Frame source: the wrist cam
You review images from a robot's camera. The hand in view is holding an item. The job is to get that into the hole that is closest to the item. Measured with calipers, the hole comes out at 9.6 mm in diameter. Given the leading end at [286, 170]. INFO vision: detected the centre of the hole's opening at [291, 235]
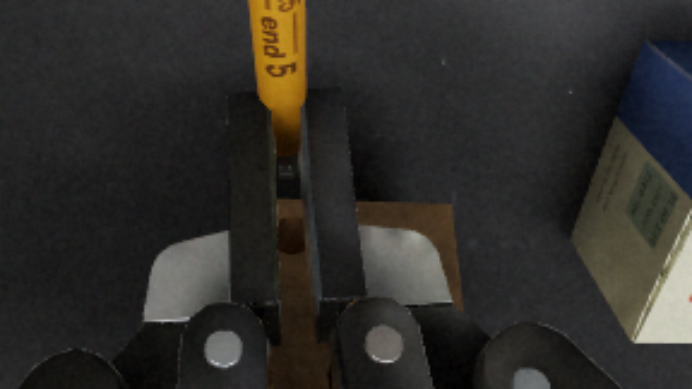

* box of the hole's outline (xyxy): [270, 216, 312, 254]
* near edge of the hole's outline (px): [290, 254]
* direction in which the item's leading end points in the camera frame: [0.04, 0.54, 0.84]
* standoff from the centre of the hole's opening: 32.5 mm
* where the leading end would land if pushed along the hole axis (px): [282, 242]

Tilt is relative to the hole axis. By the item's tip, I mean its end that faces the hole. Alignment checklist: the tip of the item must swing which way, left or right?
left

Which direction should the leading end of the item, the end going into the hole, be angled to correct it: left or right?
left

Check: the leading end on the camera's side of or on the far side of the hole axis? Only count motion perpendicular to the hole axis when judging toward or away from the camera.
camera's side

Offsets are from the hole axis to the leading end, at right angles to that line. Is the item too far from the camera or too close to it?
Too close to the camera, by 2.0 mm.
